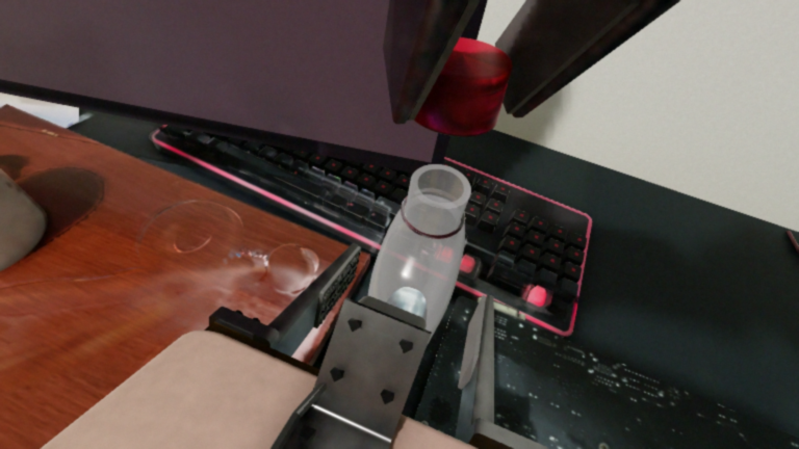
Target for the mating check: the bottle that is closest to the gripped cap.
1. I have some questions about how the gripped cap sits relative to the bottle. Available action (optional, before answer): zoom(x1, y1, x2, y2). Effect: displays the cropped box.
zoom(350, 0, 620, 270)
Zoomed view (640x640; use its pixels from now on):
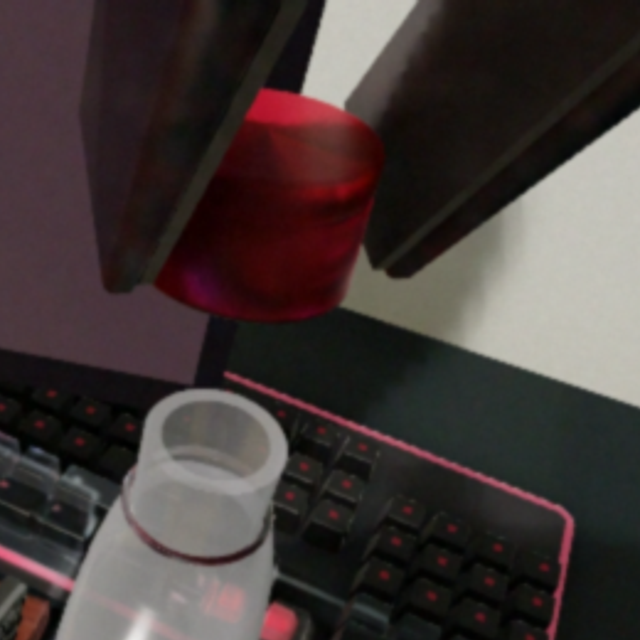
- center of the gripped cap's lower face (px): (244, 261)
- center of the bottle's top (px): (216, 438)
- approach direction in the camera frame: [-0.11, 0.61, 0.78]
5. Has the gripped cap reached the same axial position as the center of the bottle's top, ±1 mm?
no
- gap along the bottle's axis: 35 mm
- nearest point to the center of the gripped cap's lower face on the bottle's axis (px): (266, 264)
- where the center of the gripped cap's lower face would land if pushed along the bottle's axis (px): (198, 436)
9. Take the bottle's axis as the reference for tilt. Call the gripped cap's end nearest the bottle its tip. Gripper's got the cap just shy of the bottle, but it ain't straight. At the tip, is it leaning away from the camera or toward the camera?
Toward
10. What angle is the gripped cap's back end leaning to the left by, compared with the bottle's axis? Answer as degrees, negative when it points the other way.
3
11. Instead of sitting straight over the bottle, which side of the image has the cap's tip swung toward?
Right
